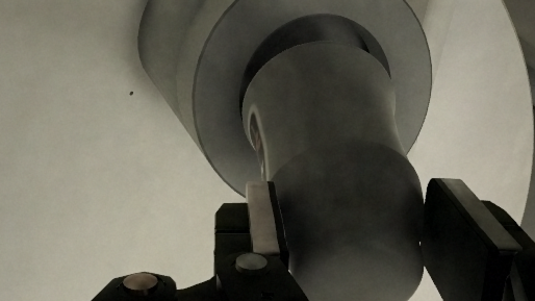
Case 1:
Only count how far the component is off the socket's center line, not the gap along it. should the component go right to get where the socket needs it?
yes
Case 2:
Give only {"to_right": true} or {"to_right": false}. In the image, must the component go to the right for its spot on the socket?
{"to_right": true}
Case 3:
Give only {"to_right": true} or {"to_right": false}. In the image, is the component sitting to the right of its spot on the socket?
{"to_right": false}
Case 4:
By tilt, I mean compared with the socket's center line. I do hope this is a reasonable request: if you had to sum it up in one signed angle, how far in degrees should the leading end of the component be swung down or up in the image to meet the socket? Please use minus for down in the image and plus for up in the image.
-19°
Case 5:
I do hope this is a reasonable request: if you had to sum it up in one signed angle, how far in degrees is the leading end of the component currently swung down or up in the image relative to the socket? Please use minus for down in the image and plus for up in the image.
+19°
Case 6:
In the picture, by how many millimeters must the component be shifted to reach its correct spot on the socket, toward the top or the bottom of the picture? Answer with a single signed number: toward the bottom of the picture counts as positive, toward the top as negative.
-1.5 mm
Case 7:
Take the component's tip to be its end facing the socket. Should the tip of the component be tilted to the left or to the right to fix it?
The tip should be tilted to the left.
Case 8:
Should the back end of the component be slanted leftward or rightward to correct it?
It should be slanted rightward.
